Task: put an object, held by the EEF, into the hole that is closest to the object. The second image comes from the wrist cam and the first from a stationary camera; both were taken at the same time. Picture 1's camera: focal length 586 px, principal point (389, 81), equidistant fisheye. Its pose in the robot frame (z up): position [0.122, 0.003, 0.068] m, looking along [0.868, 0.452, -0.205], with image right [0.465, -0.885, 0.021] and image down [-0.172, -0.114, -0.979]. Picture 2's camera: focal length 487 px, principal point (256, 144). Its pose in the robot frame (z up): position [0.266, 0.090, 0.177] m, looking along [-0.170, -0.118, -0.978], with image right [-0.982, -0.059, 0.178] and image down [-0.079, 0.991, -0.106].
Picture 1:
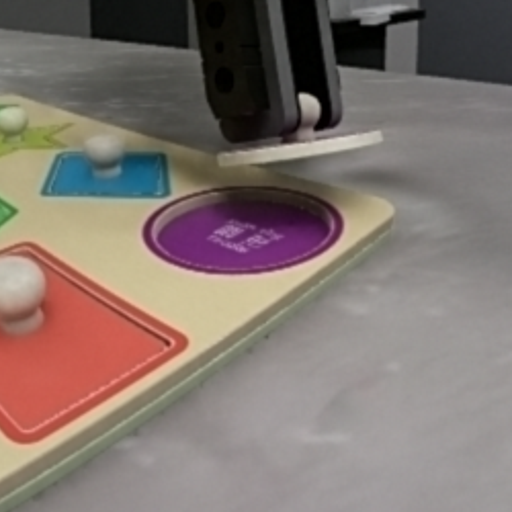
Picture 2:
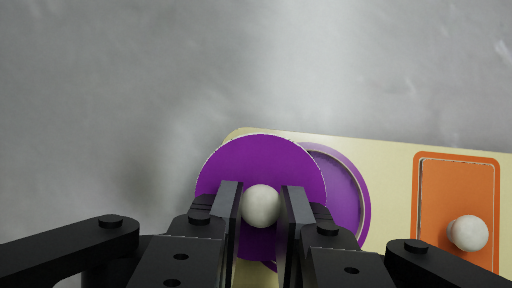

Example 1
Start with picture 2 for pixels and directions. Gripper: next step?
Swing the object's tail end 10° right and 16° toward the top of the picture, pivoting on its leading end. Shift the object 19.5 mm right and 4.8 mm toward the bottom of the picture. Then push it straight in.
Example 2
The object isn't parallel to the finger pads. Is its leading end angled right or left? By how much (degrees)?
1° left
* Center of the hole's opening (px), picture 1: (242, 223)
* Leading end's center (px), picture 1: (300, 154)
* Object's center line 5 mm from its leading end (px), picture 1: (297, 134)
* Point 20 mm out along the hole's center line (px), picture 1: (237, 145)
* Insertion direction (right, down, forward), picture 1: [-0.02, 0.98, 0.20]
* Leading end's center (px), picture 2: (260, 196)
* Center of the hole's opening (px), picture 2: (306, 209)
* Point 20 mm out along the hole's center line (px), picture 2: (324, 211)
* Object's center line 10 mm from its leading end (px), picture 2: (260, 205)
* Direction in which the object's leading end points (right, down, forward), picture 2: [0.00, -0.16, 0.99]
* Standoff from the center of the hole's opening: 13.0 mm
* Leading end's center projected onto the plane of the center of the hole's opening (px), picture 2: (253, 196)
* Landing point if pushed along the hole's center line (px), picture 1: (302, 200)
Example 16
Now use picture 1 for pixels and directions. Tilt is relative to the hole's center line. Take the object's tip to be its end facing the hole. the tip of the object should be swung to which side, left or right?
left
